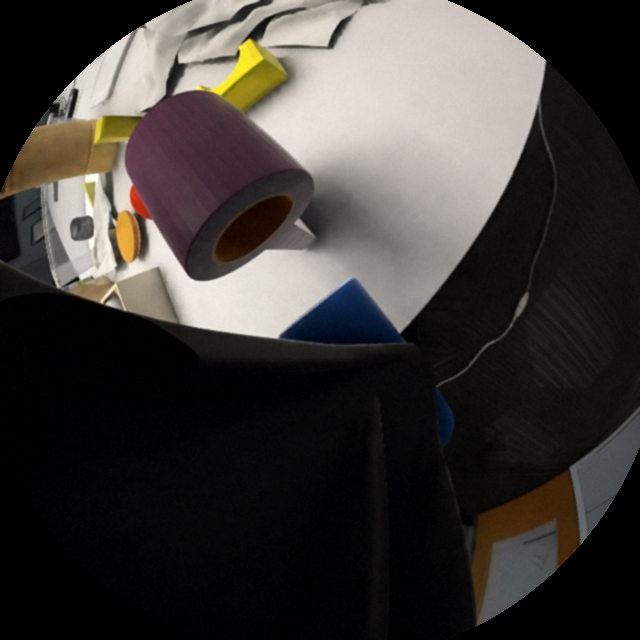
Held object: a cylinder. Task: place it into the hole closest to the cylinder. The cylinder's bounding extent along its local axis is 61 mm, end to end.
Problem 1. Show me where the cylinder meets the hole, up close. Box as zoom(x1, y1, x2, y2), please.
zoom(130, 130, 370, 370)
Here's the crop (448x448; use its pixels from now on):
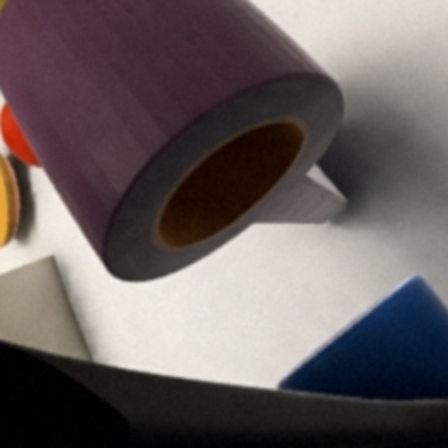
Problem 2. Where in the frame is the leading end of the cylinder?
[344, 327]
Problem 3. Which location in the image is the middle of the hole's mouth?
[232, 188]
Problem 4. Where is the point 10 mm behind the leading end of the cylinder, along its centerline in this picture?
[383, 375]
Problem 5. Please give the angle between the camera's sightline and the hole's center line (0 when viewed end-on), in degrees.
68°
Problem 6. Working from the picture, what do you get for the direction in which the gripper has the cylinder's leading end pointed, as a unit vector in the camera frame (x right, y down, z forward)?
[-0.63, -0.77, -0.09]
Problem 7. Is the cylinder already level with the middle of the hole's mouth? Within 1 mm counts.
no
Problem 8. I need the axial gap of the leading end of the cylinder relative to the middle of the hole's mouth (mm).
31.2 mm
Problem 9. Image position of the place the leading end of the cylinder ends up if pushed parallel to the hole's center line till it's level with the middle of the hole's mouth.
[227, 184]
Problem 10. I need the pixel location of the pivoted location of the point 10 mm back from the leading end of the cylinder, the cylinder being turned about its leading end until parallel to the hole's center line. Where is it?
[383, 375]
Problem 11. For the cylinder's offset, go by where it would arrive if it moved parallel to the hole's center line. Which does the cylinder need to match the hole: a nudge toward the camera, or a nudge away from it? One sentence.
It needs a nudge away from the camera.
